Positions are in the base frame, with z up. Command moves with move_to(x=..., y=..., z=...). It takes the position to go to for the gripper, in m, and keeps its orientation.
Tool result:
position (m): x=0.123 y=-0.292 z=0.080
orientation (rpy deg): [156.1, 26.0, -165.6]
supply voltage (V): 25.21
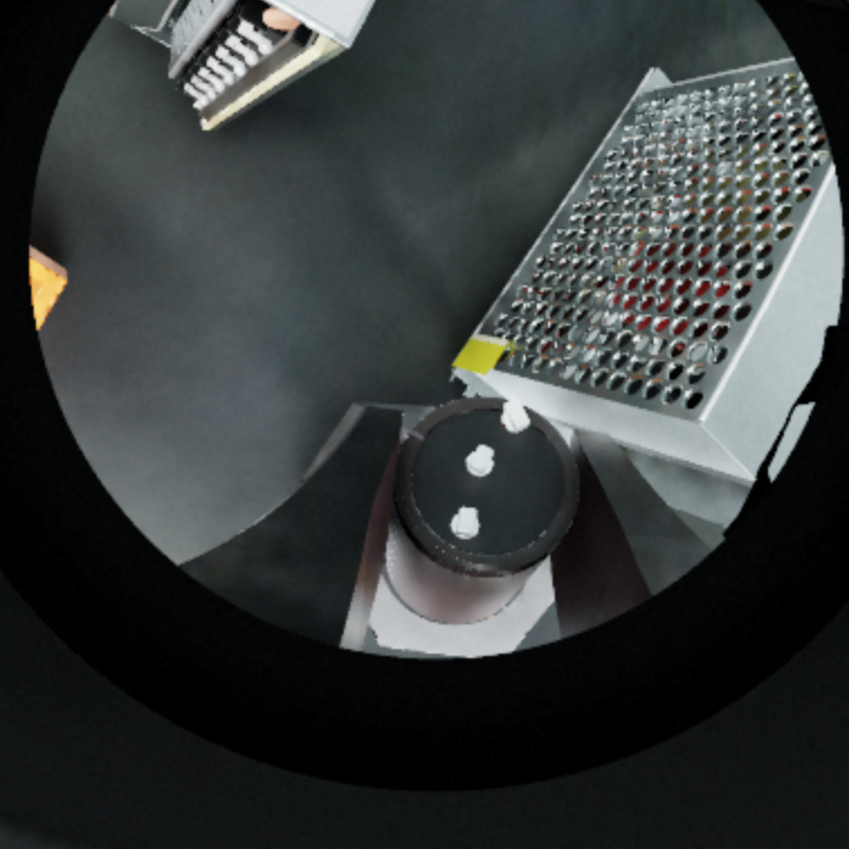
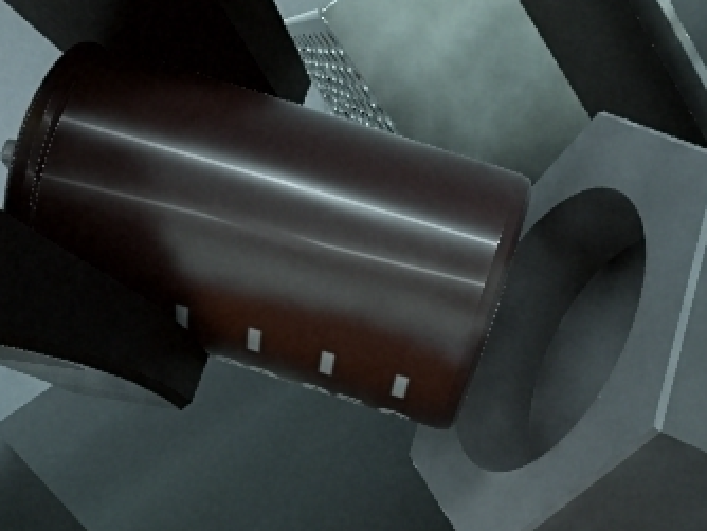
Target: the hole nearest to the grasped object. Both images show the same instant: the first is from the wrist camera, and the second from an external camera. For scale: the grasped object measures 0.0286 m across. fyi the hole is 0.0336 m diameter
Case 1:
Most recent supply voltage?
25.21 V
